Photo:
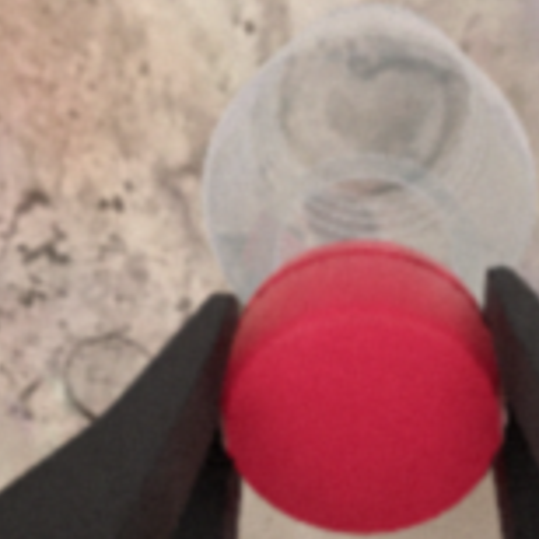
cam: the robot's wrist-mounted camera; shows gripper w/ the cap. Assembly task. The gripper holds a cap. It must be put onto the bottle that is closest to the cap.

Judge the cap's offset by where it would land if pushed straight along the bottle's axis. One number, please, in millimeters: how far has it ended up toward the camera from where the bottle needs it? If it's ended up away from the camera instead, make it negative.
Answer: -5 mm
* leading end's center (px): x=363, y=355
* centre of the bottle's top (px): x=364, y=307
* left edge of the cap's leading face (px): x=235, y=349
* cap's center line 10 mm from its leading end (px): x=362, y=396
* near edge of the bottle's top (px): x=368, y=212
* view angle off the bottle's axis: 21°
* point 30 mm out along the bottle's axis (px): x=360, y=418
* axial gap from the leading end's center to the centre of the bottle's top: 3 mm
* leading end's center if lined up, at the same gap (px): x=364, y=316
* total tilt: 5°
